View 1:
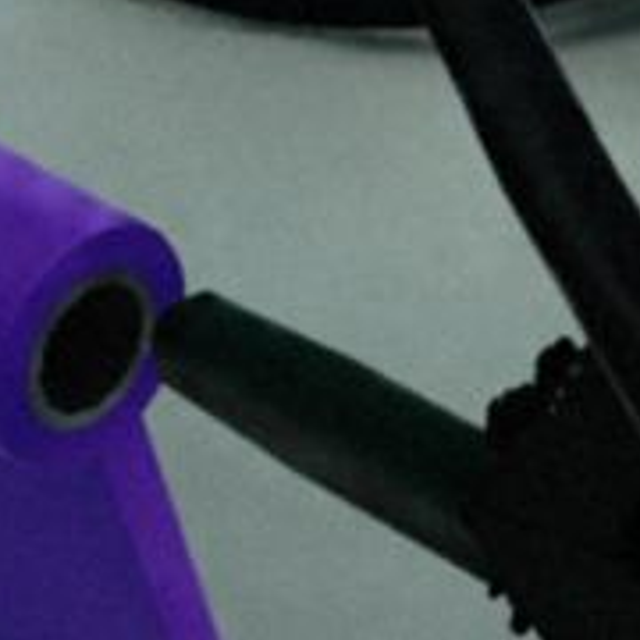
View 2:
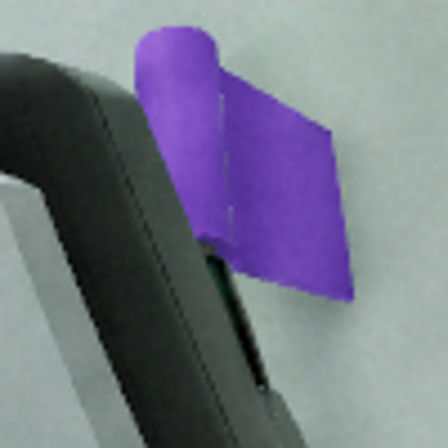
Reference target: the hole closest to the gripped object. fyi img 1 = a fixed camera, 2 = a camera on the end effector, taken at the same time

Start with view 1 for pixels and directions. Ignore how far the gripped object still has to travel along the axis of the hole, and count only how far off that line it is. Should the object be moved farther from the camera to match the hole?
No
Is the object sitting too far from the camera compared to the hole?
Yes
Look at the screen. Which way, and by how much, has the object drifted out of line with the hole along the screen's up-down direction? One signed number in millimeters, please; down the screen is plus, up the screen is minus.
-4 mm
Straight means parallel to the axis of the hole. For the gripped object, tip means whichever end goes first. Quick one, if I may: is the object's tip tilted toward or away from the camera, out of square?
Toward
